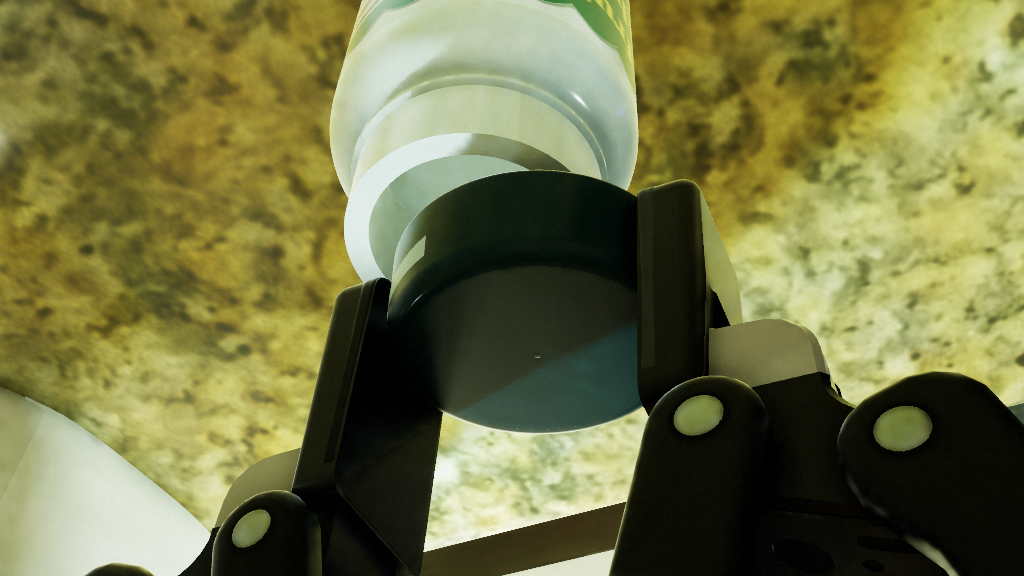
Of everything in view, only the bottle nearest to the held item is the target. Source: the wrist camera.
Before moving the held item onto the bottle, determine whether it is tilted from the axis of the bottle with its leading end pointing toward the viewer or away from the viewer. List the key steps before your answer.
Leading end at (537, 273)
10 mm back along its center line: (537, 328)
If it were straight, that would be at (536, 322)
The difference has a component of 7.1 px away from the viewer
At about 5.42 px/mm, that's 7.1 / 5.42 = 1.3 mm
Its back end leans asin(1.3 / 10) = 7° that way, so its leading end points toward the viewer
Answer: toward

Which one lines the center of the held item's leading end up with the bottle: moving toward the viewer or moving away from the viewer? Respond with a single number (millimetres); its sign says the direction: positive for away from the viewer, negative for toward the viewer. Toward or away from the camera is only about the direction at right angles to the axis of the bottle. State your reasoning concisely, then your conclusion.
Leading end at (537, 273), bottle at (473, 242)
Gap along the axis ≈ 8.0 mm
Pushed straight on, it lands at (538, 238)
Its miss has a component of 7.9 px toward the viewer
Scale that way ≈ 5.3 px/mm
Offset = 7.9 / 5.3 = 1.5 mm
Answer: 1.5

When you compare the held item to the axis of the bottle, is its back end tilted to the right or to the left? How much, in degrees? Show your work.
Leading end at (537, 273)
10 mm back along its center line: (537, 328)
If it were straight, that would be at (536, 322)
The difference has a component of 1.8 px to the right
At about 7.41 px/mm, that's 1.8 / 7.41 = 0.2 mm
Its back end leans asin(0.2 / 10) = 1° that way, so its leading end points to the left
Answer: right, 1°
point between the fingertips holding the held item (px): (535, 275)
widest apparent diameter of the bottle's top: 261 px
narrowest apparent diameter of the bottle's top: 200 px
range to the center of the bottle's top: 16.6 cm
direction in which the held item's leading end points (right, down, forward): [0.02, -0.75, 0.66]
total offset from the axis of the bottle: 9.6 mm
